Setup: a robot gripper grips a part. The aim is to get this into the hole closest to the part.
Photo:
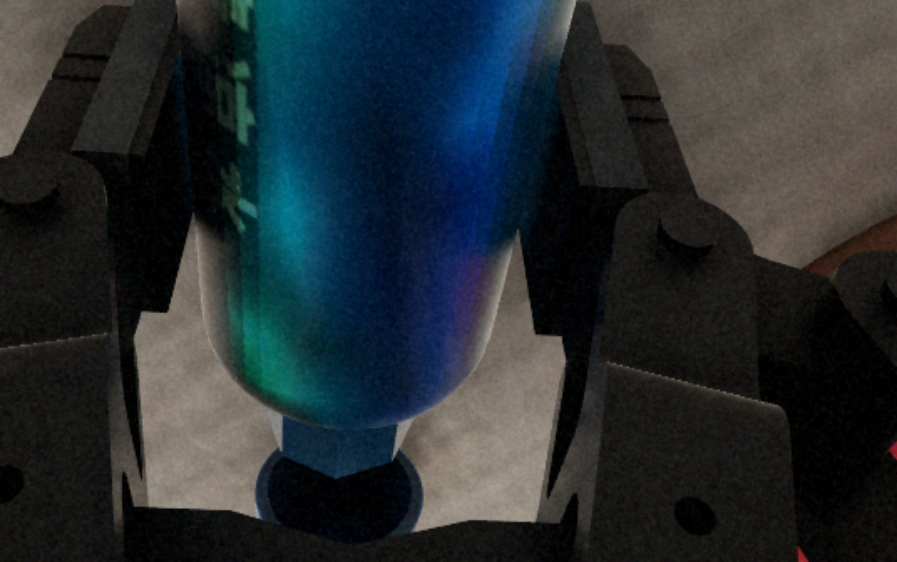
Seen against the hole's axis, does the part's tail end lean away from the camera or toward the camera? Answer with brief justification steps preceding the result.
Leading end at (340, 413)
50 mm back along its center line: (360, 170)
If it were straight, that would be at (364, 129)
The difference has a component of 34.8 px toward the camera
At about 3.8 px/mm, that's 34.8 / 3.8 = 9.2 mm
Its tail end leans asin(9.2 / 50) = 11° that way, so its leading end points away from the camera
So: Toward

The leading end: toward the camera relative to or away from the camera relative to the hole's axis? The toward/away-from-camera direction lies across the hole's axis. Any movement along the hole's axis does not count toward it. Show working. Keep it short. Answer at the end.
Leading end at (340, 413), hole at (339, 488)
Gap along the axis ≈ 20.0 mm
Pushed straight in, it lands at (333, 498)
Its miss has a component of 10.9 px toward the camera
Scale that way ≈ 4.63 px/mm
Offset = 10.9 / 4.63 = 2.4 mm
So: Toward

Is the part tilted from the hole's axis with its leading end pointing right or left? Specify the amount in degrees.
0 degrees

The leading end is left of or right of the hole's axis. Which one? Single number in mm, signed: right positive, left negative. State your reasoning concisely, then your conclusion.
Leading end at (340, 413), hole at (339, 488)
Gap along the axis ≈ 20.0 mm
Pushed straight in, it lands at (333, 498)
Its miss has a component of 5.7 px left
Scale that way ≈ 5.86 px/mm
Offset = 5.7 / 5.86 = 1.0 mm
So: -1.0
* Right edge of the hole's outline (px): (411, 493)
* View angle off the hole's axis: 41 degrees
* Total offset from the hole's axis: 2.5 mm
